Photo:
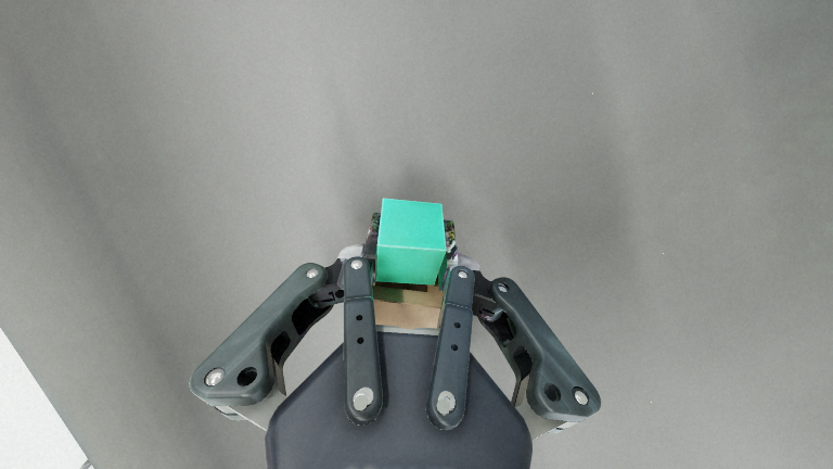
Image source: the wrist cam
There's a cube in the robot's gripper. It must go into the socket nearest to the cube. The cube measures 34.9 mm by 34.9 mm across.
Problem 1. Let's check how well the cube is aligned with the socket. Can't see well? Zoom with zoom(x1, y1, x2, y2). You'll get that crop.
zoom(340, 200, 470, 330)
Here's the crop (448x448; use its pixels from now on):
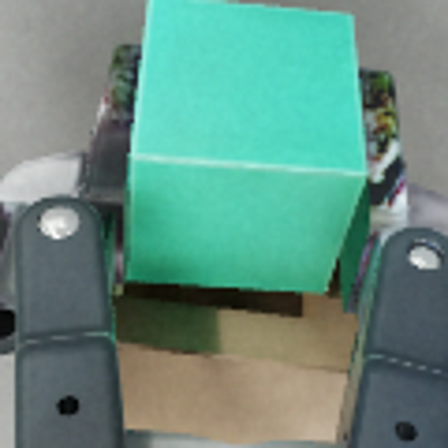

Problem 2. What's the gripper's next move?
Swing the cube's rear end 7 deg farther from the camera, pivoting on its leading end. Twist it 4 deg clockwise, as seen from its rear end. Move the cube 2.1 mm closer to the camera. Then push it straight in.

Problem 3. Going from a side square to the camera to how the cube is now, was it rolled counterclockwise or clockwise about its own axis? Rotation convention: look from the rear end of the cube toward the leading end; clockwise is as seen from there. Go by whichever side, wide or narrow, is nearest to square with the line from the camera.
counterclockwise

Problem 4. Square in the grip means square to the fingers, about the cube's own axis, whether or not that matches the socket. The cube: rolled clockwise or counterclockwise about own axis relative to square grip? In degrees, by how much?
counterclockwise, 2 deg

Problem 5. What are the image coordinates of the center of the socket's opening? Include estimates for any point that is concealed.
(224, 229)

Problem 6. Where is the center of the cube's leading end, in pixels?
(228, 205)

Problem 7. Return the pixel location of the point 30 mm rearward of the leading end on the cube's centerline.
(247, 99)

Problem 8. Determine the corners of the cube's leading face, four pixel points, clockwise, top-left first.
(142, 125), (317, 140), (325, 294), (125, 281)

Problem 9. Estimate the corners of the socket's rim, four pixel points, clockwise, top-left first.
(143, 150), (318, 173), (317, 320), (113, 295)

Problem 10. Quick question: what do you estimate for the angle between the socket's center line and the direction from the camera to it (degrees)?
41 deg

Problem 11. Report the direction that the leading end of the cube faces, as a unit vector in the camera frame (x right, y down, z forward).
[-0.13, 0.64, 0.75]

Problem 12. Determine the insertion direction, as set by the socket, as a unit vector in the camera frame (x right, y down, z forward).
[-0.14, 0.73, 0.67]

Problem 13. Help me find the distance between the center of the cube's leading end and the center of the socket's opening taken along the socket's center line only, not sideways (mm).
4.3 mm

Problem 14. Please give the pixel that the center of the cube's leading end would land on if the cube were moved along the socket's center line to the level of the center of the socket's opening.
(226, 220)

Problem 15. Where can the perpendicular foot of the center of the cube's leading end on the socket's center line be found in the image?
(227, 214)

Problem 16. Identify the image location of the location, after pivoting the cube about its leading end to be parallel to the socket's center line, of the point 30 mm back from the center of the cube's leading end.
(249, 84)

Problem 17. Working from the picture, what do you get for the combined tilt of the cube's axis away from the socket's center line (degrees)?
7 deg

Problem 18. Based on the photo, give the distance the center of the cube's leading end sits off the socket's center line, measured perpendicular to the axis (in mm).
2.1 mm
